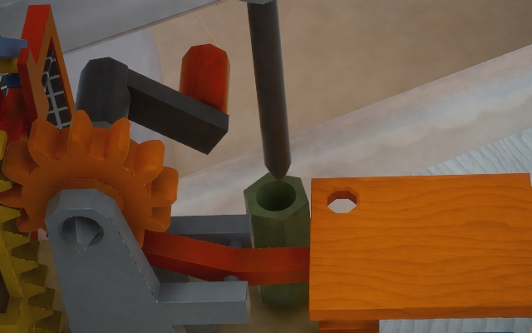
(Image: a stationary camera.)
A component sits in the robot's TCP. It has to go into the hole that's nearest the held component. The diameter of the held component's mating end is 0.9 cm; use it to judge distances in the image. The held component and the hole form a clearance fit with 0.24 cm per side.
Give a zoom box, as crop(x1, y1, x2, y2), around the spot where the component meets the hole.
crop(190, 100, 340, 250)
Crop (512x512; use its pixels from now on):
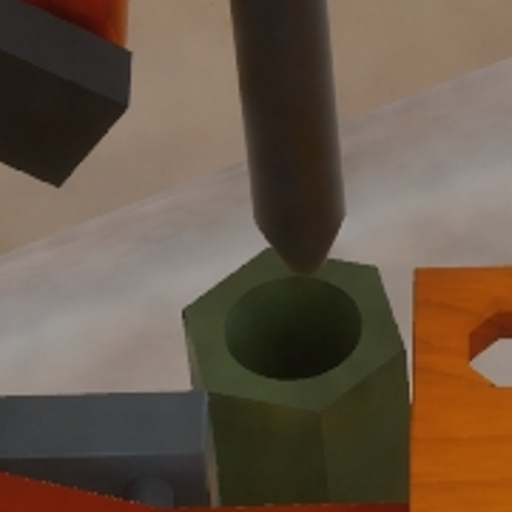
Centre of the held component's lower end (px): [304, 260]
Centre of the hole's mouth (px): [293, 328]
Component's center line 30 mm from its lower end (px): [282, 38]
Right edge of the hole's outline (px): [362, 320]
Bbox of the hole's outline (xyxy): [223, 276, 362, 380]
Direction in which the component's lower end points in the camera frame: [0.07, 0.69, 0.72]
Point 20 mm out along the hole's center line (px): [278, 189]
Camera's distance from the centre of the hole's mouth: 45.9 cm
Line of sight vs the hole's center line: 42.2 degrees

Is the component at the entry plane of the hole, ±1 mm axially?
No
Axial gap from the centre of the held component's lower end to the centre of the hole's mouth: 14 mm
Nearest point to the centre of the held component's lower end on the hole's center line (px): [282, 230]
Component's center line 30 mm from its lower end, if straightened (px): [282, 38]
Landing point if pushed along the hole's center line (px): [314, 358]

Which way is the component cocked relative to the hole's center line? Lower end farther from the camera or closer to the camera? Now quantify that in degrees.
0.0 degrees

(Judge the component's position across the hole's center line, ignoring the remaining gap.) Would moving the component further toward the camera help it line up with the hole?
No

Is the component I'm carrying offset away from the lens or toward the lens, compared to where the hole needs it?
It's offset toward the lens.
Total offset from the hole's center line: 5 mm
